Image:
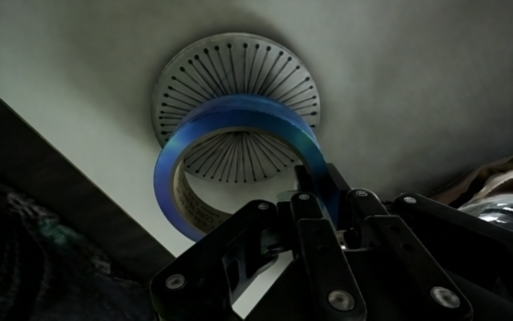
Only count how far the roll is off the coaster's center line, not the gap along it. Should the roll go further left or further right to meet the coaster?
left

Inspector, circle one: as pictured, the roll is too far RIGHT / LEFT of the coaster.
Right

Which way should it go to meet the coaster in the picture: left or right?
Left

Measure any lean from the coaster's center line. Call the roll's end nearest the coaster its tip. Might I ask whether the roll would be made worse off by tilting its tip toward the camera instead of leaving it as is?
No

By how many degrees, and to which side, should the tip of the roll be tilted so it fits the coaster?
4.7° to the left

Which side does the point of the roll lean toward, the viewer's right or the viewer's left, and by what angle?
The viewer's right, 4.7°

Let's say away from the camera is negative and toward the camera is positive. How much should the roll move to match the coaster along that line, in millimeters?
+24 mm
